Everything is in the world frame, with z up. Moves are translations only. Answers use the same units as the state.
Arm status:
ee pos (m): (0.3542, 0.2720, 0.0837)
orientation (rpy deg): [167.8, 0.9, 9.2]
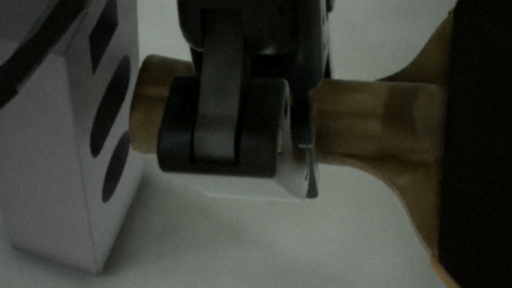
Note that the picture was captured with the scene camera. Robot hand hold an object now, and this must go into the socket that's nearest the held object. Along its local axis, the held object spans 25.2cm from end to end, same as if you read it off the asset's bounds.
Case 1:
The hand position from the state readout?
(0.3542, 0.2720, 0.0837)
